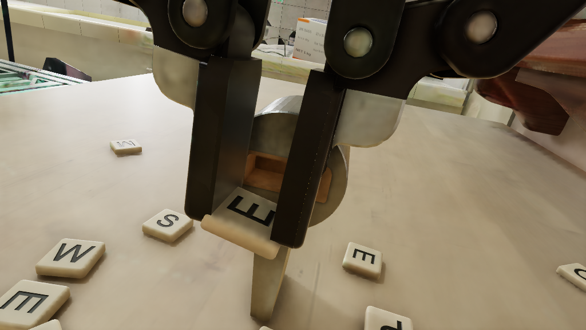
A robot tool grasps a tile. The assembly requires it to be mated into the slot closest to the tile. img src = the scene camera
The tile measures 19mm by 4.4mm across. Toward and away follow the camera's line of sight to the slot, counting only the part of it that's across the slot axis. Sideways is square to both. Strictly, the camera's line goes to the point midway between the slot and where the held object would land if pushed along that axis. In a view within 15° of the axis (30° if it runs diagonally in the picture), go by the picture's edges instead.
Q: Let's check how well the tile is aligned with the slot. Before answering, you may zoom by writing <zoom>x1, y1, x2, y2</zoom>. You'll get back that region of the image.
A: <zoom>200, 90, 390, 280</zoom>
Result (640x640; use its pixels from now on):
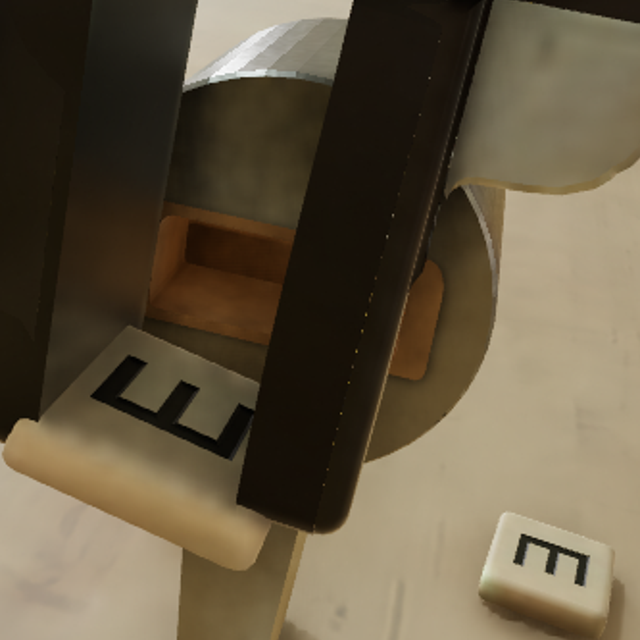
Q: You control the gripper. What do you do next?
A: Swing the tile's tail end 4° to the far side, pivoting on its leading end. Turn it 12° counterclockwise, as seen from its tail end. Shift the tile 3.7 mm to the near side. Then guide it straight in.
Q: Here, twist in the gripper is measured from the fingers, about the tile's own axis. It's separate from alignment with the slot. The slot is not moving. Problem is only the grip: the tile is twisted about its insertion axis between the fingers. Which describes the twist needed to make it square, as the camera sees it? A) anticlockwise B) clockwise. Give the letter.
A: A
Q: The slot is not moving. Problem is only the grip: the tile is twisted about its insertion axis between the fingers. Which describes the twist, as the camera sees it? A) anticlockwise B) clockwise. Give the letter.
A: B
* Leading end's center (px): (207, 380)
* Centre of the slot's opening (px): (276, 288)
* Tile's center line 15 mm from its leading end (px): (148, 466)
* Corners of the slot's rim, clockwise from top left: (158, 211), (414, 269), (394, 363), (148, 305)
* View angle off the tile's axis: 29°
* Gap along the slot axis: 13.8 mm
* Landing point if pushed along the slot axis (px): (248, 311)
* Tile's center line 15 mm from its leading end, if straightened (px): (147, 481)
